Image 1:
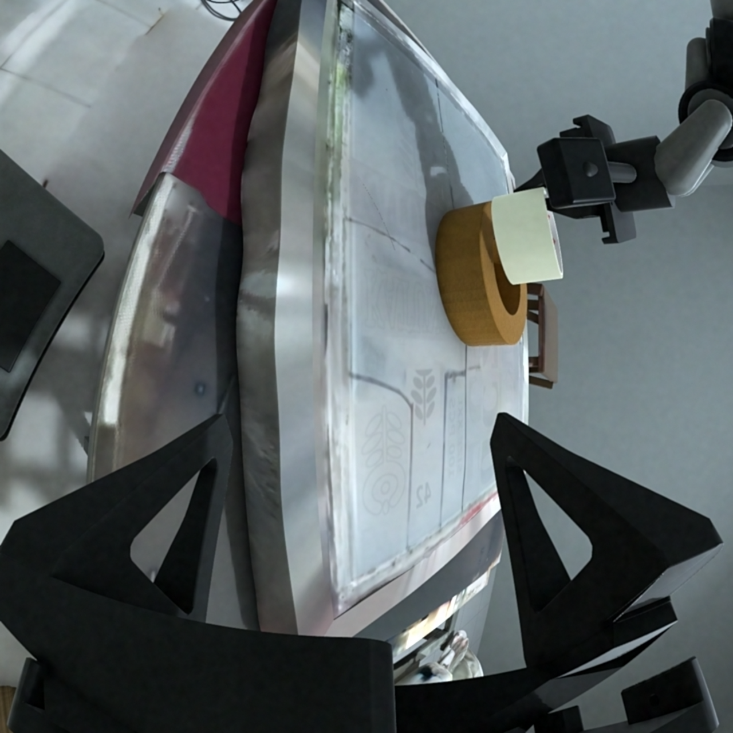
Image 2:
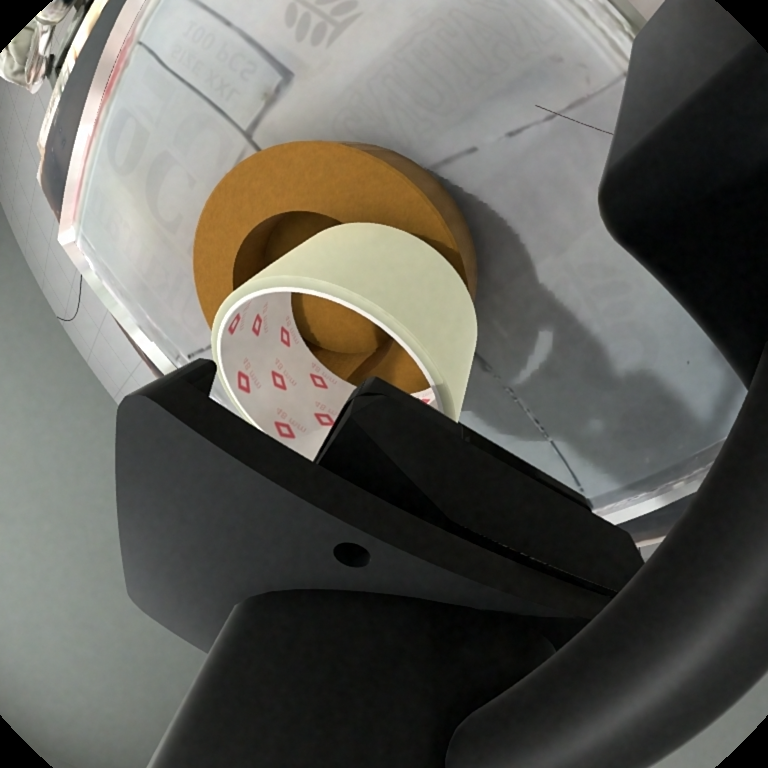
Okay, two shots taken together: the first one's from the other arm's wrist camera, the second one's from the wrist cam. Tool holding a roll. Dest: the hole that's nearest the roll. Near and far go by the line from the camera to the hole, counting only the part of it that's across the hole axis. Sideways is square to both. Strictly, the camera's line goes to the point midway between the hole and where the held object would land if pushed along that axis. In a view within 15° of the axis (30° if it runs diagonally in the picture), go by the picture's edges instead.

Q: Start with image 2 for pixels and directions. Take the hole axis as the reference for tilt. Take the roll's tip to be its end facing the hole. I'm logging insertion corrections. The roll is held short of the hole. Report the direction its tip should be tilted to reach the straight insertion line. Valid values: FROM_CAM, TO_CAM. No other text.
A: FROM_CAM
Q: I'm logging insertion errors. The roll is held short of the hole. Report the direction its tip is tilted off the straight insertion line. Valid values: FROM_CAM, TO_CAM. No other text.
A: TO_CAM
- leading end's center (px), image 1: [505, 240]
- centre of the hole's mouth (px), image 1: [508, 272]
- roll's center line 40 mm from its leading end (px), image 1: [546, 233]
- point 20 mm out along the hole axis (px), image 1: [527, 269]
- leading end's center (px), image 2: [372, 323]
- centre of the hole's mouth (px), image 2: [306, 304]
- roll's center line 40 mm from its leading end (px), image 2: [329, 387]
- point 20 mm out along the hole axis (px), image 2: [283, 324]
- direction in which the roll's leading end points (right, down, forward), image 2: [0.32, -0.64, 0.70]
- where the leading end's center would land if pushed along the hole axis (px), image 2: [377, 316]
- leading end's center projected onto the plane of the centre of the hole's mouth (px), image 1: [498, 241]
